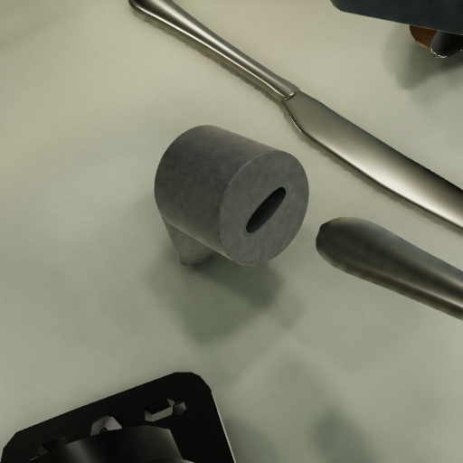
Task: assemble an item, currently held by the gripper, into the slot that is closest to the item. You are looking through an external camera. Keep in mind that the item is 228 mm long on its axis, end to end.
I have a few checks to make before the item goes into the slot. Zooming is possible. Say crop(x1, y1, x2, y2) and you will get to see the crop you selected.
crop(183, 80, 463, 360)
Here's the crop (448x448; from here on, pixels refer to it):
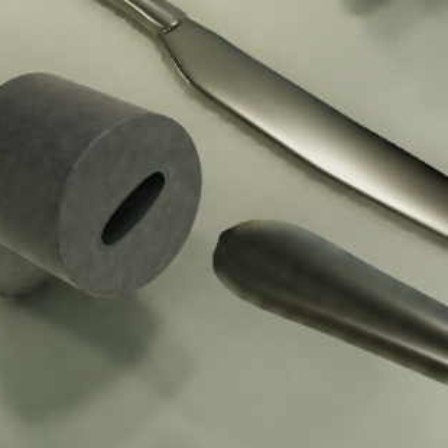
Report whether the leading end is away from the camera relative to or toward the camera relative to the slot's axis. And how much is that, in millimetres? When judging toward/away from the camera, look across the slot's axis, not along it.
Toward, 4.3 mm
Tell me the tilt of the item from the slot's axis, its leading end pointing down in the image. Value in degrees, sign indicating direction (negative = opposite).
0
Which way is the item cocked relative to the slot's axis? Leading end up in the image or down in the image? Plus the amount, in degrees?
0 degrees
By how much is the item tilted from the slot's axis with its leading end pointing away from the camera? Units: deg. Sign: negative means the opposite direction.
1
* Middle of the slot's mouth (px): [133, 208]
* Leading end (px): [224, 241]
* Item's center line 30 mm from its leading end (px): [356, 301]
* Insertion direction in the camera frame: [-0.62, -0.34, 0.71]
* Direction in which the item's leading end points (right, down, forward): [-0.61, -0.33, 0.72]
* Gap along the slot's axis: 28.0 mm
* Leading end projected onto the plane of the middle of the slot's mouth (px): [124, 194]
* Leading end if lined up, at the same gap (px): [233, 256]
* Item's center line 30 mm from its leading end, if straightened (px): [357, 303]
